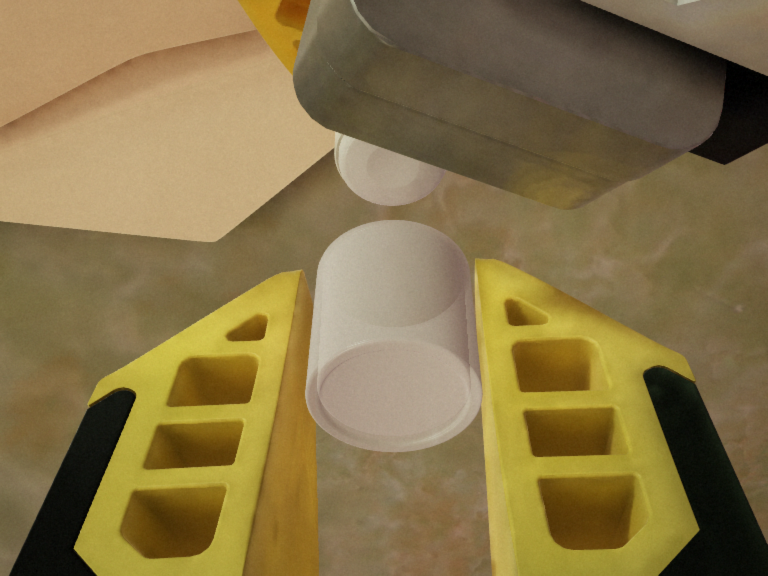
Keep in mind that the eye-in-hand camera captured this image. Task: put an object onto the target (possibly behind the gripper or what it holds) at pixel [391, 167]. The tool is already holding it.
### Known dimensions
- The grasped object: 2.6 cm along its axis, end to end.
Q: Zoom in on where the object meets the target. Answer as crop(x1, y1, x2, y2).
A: crop(160, 40, 630, 510)
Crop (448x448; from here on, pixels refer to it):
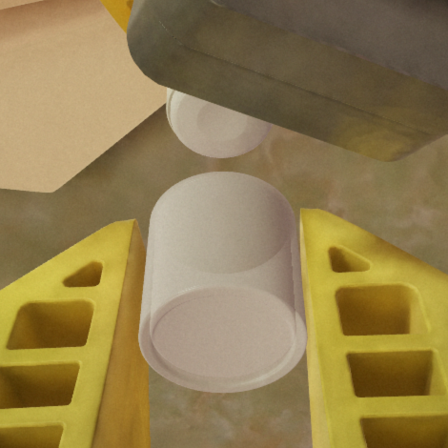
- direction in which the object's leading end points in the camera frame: [0.01, -0.69, 0.72]
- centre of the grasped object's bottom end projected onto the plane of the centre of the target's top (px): [223, 127]
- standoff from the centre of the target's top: 29.2 mm
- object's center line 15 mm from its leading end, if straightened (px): [222, 289]
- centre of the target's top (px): [221, 121]
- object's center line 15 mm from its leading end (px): [222, 289]
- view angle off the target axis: 35°
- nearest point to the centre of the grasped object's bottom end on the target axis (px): [220, 219]
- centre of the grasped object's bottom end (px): [222, 226]
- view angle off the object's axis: 43°
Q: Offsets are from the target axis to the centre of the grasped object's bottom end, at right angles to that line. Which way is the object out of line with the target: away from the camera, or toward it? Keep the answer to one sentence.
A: It is out of line away from the camera.
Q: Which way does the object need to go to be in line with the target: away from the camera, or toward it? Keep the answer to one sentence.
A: It needs to go toward the camera.
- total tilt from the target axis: 1°
